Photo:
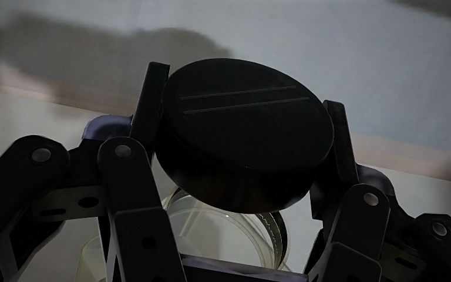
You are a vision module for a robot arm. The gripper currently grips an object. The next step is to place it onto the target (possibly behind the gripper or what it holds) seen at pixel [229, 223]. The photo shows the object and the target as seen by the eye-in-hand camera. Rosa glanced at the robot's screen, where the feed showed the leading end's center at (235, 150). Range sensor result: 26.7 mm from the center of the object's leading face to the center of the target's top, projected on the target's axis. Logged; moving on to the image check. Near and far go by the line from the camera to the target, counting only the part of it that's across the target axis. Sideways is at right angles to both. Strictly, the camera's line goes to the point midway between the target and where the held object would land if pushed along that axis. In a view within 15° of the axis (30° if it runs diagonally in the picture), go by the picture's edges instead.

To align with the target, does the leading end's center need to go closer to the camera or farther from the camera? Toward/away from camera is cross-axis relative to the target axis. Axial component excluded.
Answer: closer
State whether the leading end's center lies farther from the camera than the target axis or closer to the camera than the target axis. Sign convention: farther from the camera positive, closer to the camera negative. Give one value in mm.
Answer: 7.0
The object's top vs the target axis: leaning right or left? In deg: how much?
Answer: left, 7 degrees
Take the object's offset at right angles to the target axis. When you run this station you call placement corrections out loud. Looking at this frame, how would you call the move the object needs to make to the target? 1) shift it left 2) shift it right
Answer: 2
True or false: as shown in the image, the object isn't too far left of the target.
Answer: False
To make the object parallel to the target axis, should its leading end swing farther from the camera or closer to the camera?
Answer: farther
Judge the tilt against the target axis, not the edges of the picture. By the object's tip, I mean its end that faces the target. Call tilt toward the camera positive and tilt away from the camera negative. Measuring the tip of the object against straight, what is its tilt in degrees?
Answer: +2°
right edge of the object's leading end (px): (311, 184)
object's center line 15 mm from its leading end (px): (247, 116)
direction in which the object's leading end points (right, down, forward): [-0.23, 0.74, 0.64]
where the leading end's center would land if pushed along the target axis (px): (211, 197)
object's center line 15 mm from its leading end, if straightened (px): (251, 119)
